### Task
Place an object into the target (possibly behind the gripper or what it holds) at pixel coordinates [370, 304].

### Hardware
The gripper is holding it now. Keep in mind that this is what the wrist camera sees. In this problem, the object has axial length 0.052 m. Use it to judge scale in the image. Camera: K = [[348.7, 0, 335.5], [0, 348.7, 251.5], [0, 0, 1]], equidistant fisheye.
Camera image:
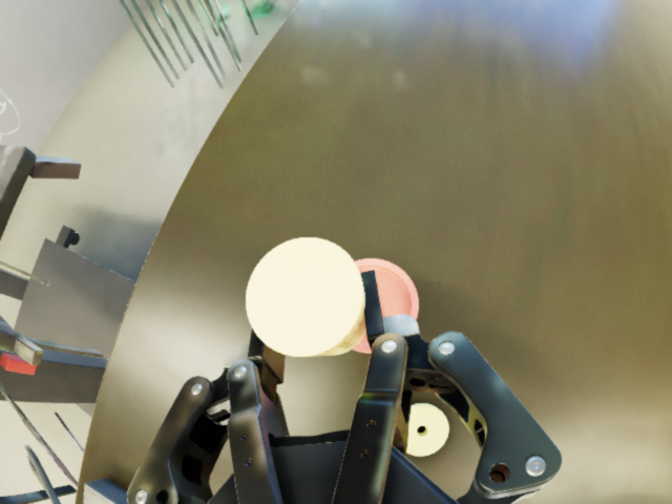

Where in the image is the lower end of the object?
(332, 318)

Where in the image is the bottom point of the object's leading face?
(332, 355)

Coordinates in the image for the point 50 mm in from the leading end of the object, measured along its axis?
(303, 295)

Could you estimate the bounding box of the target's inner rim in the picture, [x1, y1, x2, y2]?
[330, 264, 411, 344]

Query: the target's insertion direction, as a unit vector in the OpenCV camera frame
[0.13, 0.33, 0.93]

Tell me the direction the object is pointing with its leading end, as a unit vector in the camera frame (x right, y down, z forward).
[0.21, 0.35, 0.91]

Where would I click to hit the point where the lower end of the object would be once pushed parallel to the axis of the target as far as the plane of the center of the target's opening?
(336, 323)

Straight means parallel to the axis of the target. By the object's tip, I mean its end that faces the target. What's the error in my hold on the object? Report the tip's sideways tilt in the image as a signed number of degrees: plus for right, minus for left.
5°

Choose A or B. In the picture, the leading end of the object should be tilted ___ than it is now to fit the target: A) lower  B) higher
B

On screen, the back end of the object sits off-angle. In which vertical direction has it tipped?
Up

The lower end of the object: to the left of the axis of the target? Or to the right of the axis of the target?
Left

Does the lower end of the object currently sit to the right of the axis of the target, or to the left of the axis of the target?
Left

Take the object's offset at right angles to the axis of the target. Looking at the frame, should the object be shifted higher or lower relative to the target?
Higher

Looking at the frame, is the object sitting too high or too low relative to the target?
Too low
